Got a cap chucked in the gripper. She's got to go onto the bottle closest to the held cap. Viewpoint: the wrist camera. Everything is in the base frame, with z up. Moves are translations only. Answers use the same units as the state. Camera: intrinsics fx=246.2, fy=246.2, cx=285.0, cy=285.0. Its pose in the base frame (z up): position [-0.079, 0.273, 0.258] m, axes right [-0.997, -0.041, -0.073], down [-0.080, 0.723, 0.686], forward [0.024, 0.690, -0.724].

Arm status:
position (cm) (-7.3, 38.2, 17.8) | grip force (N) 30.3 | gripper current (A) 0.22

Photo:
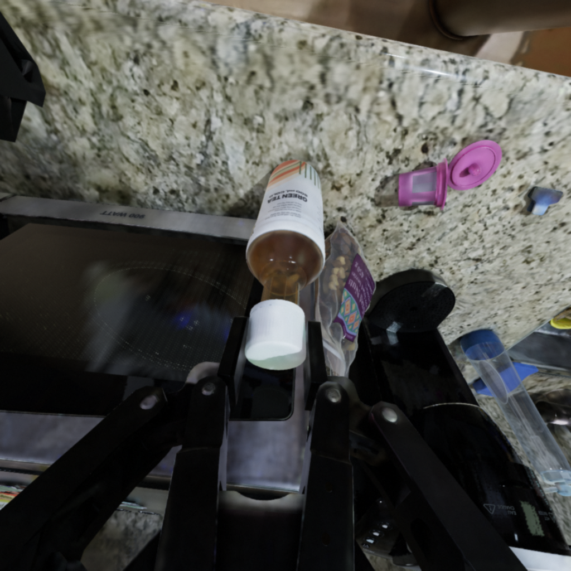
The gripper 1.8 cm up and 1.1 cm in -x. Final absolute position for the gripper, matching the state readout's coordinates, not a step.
(-8.4, 38.2, 19.6)
